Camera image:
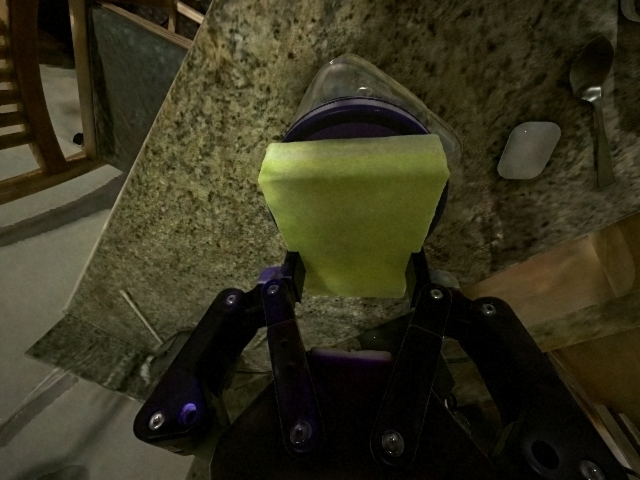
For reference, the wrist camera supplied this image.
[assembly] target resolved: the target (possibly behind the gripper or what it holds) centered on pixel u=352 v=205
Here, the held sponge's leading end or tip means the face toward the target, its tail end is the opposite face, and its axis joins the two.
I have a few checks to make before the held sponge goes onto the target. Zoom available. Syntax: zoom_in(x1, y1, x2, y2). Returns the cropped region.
zoom_in(230, 70, 570, 410)
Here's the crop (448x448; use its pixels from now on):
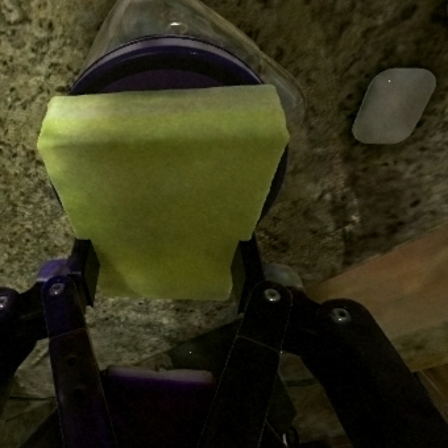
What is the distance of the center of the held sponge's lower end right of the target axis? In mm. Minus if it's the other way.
0.6
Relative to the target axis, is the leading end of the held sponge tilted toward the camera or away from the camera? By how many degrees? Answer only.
toward, 20°
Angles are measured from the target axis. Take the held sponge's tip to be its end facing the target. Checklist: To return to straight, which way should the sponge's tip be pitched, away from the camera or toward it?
The tip should be pitched 20° away from the camera.
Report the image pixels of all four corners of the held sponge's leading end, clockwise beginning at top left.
(46, 94), (279, 80), (225, 265), (105, 263)
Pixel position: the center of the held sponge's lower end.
(161, 204)
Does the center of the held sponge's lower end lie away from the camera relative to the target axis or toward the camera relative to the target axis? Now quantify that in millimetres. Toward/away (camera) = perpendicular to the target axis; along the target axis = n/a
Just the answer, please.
away, 1.4 mm
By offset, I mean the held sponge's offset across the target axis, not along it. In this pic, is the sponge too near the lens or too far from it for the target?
Too far
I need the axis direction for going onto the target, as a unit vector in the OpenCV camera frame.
[0.12, -0.60, 0.79]
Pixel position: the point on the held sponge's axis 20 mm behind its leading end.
(160, 243)
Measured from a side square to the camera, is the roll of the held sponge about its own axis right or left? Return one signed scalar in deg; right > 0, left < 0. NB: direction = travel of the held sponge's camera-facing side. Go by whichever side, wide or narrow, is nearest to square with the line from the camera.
-2
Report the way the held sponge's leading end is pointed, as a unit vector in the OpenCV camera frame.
[0.08, -0.83, 0.55]
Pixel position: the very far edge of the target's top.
(157, 264)
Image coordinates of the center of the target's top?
(161, 178)
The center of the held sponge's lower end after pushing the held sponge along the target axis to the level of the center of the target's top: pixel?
(162, 181)
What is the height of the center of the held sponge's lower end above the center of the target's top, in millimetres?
19.9 mm
